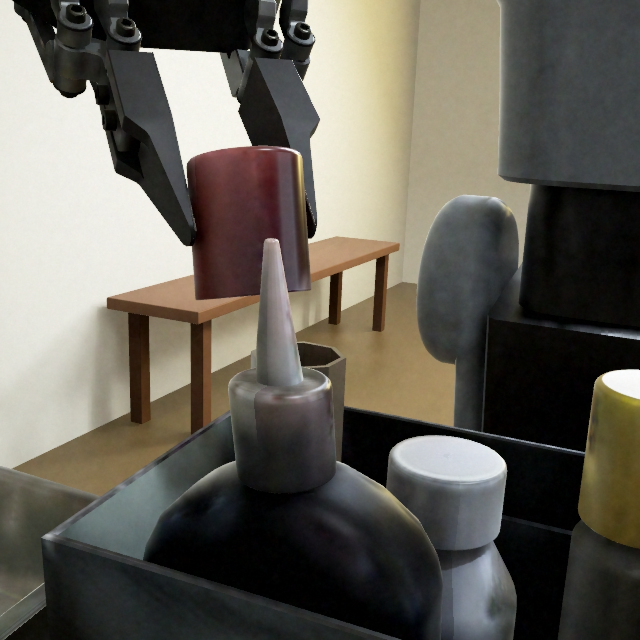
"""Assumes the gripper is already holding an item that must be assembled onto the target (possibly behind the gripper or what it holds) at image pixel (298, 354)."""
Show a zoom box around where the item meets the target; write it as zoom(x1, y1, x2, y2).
zoom(50, 110, 360, 420)
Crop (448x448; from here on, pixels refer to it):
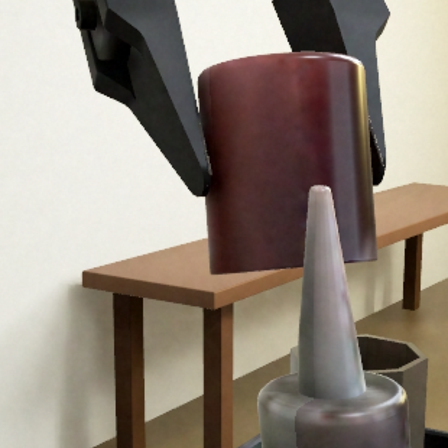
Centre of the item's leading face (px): (295, 268)
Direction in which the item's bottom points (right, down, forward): [0.09, 1.00, 0.04]
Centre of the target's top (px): (359, 353)
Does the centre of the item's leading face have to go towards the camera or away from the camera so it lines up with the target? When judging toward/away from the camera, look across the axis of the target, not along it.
Away
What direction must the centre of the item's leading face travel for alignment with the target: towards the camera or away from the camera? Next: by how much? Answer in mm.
6 mm away
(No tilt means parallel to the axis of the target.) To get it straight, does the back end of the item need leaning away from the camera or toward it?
Toward the camera
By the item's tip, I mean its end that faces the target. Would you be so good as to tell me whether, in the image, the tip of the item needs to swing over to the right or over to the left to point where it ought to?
It needs to swing 7° over to the left.
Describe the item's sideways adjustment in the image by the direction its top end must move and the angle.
Right, 7°
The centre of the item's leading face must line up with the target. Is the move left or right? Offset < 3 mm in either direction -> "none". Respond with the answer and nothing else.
Right
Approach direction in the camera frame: [-0.04, 0.97, 0.25]
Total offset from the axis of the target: 14 mm
